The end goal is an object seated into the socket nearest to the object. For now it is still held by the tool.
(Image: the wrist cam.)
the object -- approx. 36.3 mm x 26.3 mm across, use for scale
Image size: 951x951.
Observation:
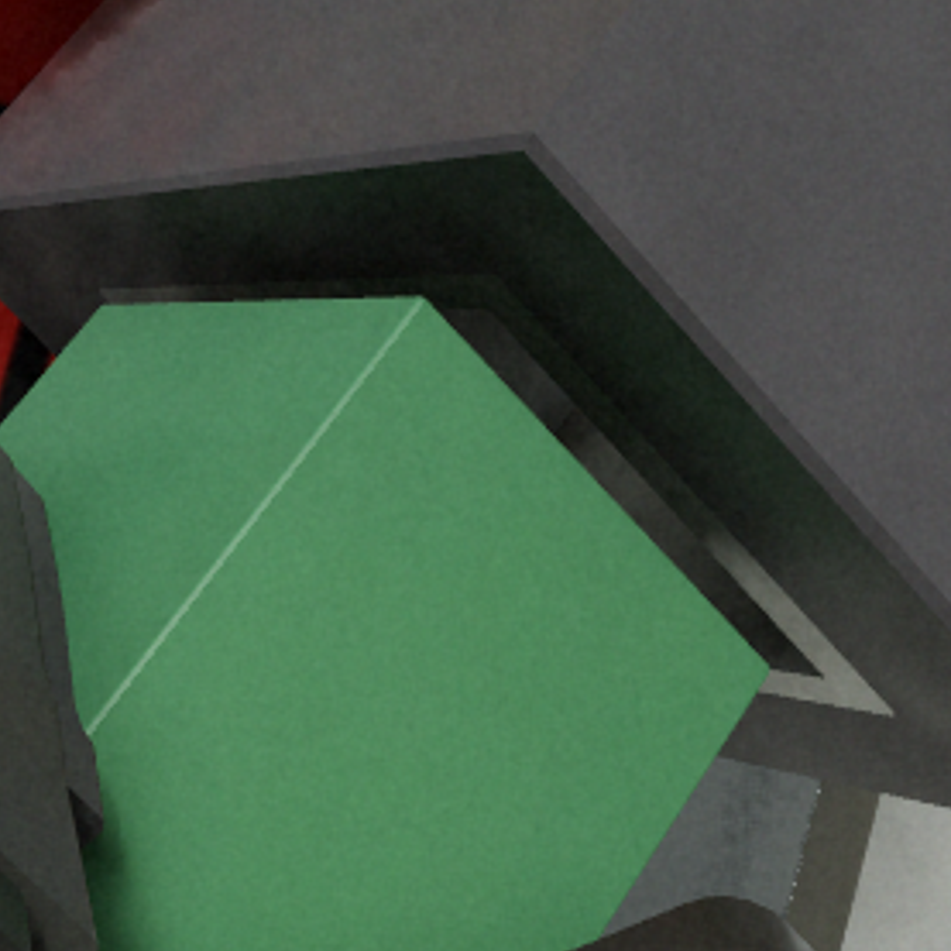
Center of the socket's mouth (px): [454, 480]
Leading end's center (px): [406, 468]
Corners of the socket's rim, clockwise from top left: [145, 315], [487, 308], [826, 679], [429, 611]
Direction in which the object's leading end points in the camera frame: [0.60, -0.68, 0.42]
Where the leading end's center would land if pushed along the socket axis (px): [440, 421]

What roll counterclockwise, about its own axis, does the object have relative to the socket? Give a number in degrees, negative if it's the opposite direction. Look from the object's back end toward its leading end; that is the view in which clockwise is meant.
1

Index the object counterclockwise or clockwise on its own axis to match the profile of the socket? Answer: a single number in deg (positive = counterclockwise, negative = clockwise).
-1

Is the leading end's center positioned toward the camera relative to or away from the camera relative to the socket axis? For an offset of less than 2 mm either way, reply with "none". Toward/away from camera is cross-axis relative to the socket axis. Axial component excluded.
Toward

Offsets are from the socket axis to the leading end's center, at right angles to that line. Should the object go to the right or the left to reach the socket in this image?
The right

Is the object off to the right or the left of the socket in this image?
The left

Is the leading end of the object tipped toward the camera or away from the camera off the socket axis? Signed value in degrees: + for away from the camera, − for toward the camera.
-1

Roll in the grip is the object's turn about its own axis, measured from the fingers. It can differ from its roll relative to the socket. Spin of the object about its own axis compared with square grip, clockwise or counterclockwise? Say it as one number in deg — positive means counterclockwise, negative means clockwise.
2

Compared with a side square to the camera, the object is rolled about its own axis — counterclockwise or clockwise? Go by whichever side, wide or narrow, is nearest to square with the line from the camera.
Clockwise
